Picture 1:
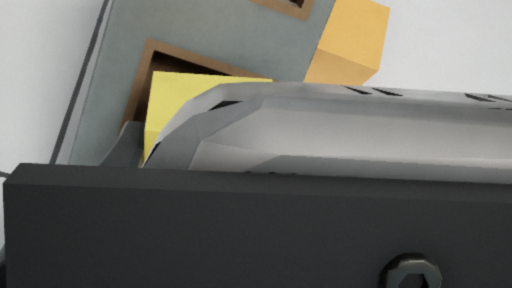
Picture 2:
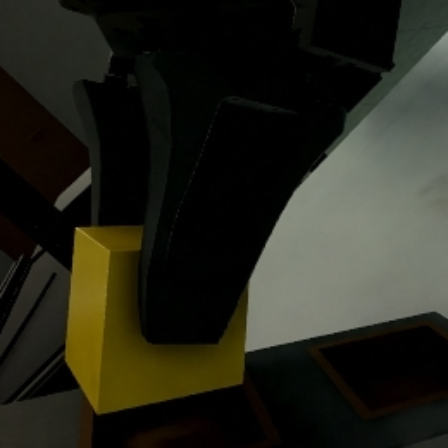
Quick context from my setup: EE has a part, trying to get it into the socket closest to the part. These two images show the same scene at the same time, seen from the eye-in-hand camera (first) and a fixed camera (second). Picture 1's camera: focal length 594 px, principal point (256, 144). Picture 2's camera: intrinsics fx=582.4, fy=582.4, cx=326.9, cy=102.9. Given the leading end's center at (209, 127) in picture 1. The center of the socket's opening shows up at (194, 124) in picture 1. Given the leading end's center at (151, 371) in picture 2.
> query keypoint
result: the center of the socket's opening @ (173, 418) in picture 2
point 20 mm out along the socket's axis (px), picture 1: (194, 144)
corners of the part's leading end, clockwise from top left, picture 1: (153, 70), (272, 78), (258, 177), (150, 172)
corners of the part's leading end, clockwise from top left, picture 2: (64, 360), (190, 340), (243, 384), (97, 415)
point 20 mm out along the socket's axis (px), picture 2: (169, 350)
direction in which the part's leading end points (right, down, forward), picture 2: [-0.06, 1.00, -0.06]
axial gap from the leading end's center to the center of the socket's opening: 13.2 mm
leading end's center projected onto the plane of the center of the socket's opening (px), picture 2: (154, 416)
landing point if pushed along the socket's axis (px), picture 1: (208, 114)
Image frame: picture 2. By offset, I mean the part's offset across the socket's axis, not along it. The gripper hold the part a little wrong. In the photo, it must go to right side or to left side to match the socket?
Right side
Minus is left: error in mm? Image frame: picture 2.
-5.5 mm
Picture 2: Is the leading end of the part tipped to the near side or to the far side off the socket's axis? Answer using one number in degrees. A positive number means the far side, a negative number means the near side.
-3
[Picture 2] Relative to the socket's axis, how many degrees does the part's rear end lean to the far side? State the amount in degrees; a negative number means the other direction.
3
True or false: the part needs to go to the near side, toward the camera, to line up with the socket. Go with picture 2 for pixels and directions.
True
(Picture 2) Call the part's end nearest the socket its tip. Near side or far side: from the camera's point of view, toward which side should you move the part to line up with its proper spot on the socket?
Near side
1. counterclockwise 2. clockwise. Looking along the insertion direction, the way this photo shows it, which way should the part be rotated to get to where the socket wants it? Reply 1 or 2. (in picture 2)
2
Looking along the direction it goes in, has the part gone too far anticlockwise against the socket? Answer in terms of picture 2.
Yes
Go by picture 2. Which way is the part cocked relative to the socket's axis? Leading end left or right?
left
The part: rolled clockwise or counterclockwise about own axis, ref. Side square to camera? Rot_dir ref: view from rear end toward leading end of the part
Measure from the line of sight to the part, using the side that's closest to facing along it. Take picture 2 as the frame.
counterclockwise
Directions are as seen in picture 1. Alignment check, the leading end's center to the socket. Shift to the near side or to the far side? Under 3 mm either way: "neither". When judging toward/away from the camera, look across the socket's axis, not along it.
far side
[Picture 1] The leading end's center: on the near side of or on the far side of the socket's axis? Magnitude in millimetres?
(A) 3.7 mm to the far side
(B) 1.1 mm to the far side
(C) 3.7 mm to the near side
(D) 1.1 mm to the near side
C
